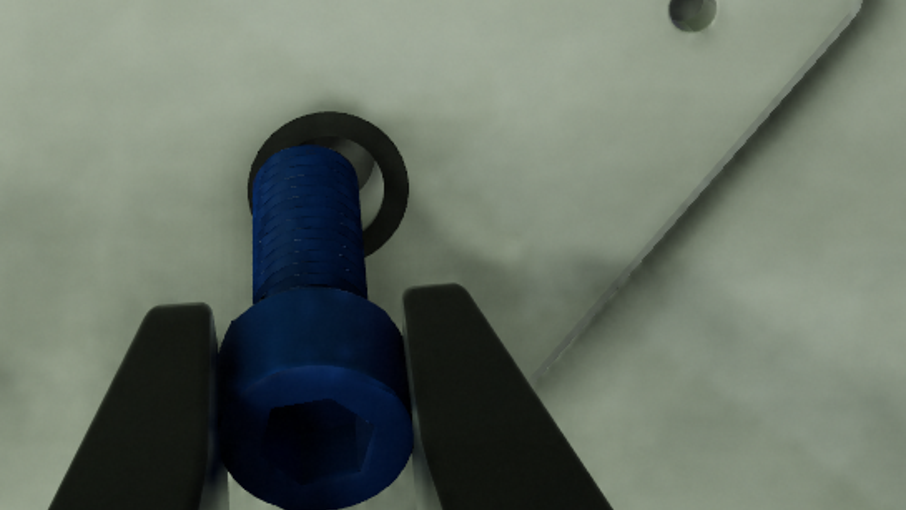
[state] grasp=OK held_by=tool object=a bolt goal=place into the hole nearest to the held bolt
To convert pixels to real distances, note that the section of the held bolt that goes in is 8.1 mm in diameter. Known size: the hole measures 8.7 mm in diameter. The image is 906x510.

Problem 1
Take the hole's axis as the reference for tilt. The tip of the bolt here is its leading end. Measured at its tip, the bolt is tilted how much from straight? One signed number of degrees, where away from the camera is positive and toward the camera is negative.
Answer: -18°

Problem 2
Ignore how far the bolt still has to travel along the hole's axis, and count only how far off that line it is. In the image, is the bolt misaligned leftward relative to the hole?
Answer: Yes

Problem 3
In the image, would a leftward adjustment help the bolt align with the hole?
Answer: No

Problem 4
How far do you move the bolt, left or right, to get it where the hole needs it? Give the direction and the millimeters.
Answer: 1.7 mm right

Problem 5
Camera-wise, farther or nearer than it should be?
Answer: Nearer

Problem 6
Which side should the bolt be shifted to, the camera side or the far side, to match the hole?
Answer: The far side, 2.2 mm.

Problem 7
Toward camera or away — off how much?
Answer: 2.2 mm toward the camera.

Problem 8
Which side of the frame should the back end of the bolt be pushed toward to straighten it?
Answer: Right

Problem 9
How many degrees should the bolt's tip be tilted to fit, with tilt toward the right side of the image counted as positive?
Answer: -3°
